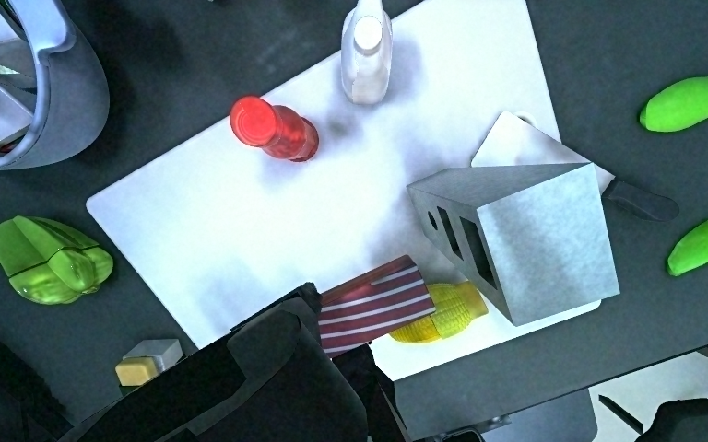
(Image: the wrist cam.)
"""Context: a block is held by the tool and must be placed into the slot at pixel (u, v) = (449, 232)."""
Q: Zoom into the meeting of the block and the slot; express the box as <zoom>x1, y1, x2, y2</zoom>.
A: <zoom>230, 120, 490, 380</zoom>
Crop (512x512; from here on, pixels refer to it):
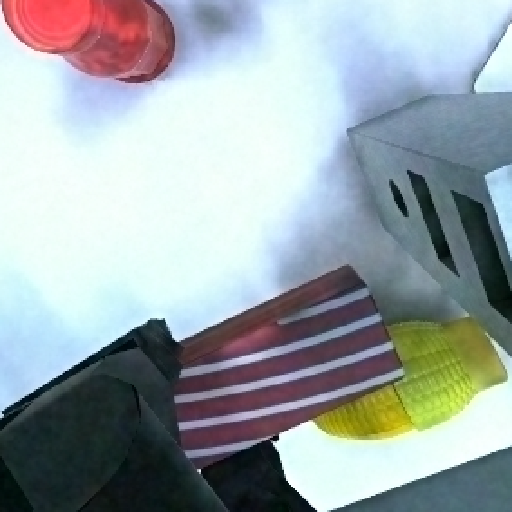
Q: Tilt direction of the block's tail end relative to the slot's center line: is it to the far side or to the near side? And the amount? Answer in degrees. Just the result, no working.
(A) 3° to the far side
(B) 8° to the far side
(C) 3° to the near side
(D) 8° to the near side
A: C
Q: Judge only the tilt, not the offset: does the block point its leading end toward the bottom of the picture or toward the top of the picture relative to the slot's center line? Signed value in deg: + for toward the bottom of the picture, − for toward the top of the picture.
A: -4
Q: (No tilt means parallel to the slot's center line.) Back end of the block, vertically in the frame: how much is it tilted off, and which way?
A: 4°, down
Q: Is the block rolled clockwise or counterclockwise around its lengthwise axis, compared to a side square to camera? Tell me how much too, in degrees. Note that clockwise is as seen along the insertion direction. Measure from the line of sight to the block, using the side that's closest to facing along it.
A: clockwise, 33°
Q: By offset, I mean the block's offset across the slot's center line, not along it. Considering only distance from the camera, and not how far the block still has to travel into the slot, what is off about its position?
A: It is too close to the camera
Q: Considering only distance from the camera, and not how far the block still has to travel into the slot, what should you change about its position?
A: Move it farther from the camera
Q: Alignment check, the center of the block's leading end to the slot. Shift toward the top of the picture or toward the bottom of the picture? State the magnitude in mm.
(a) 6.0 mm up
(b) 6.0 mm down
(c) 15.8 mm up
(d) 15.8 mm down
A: c
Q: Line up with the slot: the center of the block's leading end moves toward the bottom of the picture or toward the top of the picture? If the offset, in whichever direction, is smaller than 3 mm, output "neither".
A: up
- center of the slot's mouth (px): (432,221)
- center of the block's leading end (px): (378,317)
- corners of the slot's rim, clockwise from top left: (405,168), (424,177), (460,278), (438,259)
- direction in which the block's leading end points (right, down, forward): [0.90, -0.43, -0.05]
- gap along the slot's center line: 21.1 mm
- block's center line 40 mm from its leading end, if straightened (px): (215,377)
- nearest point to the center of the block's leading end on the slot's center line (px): (349,254)
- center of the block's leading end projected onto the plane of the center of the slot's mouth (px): (471,283)
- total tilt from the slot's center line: 5°
